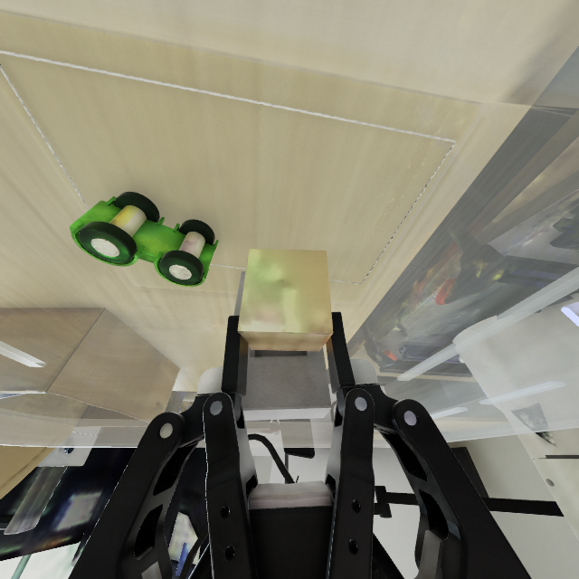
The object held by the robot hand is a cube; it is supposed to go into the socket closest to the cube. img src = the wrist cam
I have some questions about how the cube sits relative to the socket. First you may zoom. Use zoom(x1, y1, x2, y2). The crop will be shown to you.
zoom(170, 220, 370, 420)
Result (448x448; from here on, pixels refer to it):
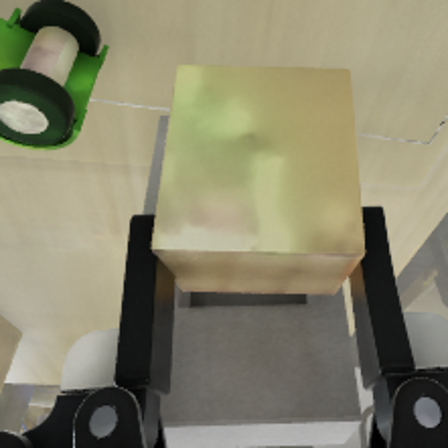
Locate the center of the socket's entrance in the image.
(247, 240)
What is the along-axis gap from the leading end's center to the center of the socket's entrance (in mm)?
28 mm
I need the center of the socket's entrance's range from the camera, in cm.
18.1 cm
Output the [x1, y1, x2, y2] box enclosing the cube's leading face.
[181, 145, 335, 295]
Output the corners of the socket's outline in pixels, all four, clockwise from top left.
(189, 186), (303, 184), (316, 304), (177, 307)
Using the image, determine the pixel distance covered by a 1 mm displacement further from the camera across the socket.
2.3
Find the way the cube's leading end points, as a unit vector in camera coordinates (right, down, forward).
[-0.01, 0.46, 0.89]
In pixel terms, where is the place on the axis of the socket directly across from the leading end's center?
(245, 199)
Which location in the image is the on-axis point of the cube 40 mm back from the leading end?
(261, 160)
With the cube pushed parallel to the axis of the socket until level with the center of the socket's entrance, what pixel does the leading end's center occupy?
(260, 254)
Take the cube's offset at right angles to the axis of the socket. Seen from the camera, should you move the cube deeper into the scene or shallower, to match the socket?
Deeper
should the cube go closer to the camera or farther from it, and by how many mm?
farther from the camera, 6 mm
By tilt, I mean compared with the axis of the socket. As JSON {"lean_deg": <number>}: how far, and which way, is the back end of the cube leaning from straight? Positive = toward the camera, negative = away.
{"lean_deg": 13}
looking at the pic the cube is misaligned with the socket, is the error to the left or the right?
to the right
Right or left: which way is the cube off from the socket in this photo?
It's off to the right.
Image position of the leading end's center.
(260, 214)
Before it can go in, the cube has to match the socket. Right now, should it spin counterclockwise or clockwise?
counterclockwise
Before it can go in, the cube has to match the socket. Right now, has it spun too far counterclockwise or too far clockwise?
clockwise
